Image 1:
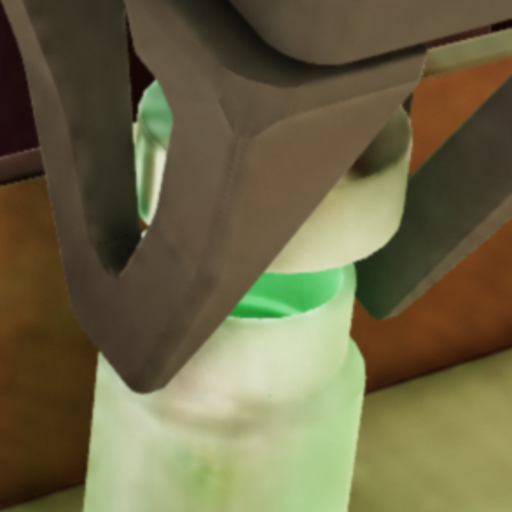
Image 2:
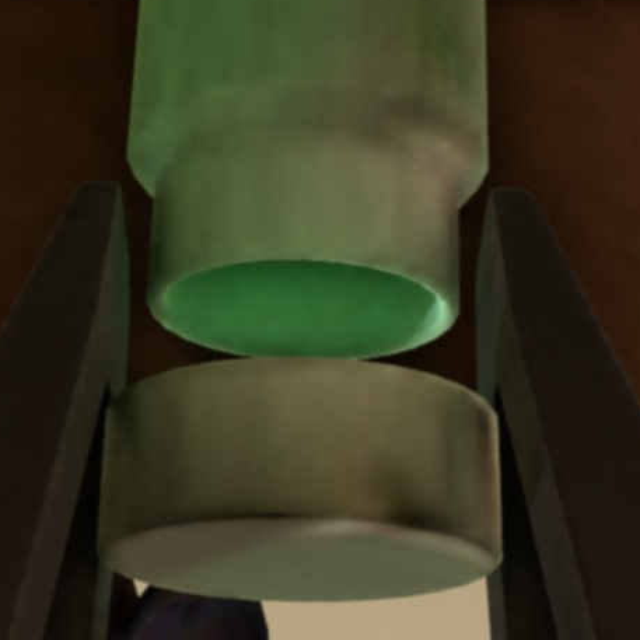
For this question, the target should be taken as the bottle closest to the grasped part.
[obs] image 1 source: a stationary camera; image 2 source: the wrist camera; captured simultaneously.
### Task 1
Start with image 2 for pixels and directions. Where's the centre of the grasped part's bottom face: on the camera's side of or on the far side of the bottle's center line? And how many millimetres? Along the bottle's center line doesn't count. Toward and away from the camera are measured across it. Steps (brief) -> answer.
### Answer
Image 2: leading end at (301, 416), bottle at (302, 313)
Image 1: leading end at (267, 203), bottle at (244, 262)
Let g be the gap along the axis, d the offset away from image 2's camera, and s the offset to the right in image 2
s ≈ 0.2 mm
In image 2 it looks 7.8 mm out along the axis: 0.94 g + 0.34 d = 7.8
In image 1 it looks 1.7 mm across the axis (right is positive): -0.62 d - 0.79 s = 1.7
Solving: g = 9.4 mm, d = -3.0 mm
Final answer: Camera's side, 3.0 mm
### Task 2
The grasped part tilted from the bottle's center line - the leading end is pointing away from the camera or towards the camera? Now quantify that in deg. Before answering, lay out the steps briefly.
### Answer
If it were straight, the grasped part would be seen about 73° from end-on
It's seen about 73° from end-on
Its rear end leans 73 - 73 = 0°
Final answer: 0°
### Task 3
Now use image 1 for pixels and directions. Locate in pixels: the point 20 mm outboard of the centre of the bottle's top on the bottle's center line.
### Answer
(263, 105)
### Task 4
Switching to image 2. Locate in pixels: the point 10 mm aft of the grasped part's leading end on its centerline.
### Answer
(299, 550)
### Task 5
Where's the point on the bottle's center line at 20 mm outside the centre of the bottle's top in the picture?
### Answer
(294, 568)
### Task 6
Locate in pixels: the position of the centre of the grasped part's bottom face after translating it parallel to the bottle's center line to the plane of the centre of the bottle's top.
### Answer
(305, 300)
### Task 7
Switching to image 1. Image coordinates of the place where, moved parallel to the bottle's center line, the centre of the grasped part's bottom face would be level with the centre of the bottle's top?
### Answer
(258, 275)
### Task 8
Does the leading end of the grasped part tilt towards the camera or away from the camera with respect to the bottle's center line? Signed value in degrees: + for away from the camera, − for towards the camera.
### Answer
0
